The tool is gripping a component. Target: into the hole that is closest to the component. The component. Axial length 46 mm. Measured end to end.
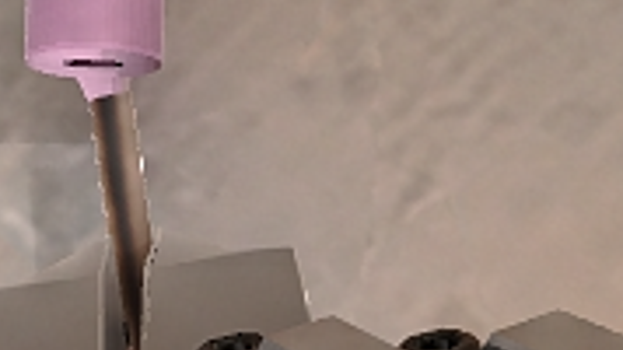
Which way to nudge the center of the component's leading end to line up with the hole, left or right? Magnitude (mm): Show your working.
Leading end at [110, 95], hole at [93, 64]
Gap along the axis ≈ 3.3 mm
Pushed straight in, it lands at [110, 64]
Its miss has a component of 16.8 px right
Scale that way ≈ 9.62 px/mm
Offset = 16.8 / 9.62 = 1.7 mm
Answer: left, 1.7 mm

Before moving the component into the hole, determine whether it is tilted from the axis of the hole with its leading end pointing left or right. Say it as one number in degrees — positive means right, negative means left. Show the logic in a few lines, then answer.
Leading end at [110, 95]
20 mm back along its center line: [140, 284]
If it were straight, that would be at [105, 287]
The difference has a component of 34.3 px right
At about 9.84 px/mm, that's 34.3 / 9.84 = 3.5 mm
Its tail end leans asin(3.5 / 20) = 10° that way, so its leading end points left
Answer: -10

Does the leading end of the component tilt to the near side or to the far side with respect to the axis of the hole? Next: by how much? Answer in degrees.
far side, 2°
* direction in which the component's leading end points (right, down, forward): [-0.16, -0.97, 0.20]
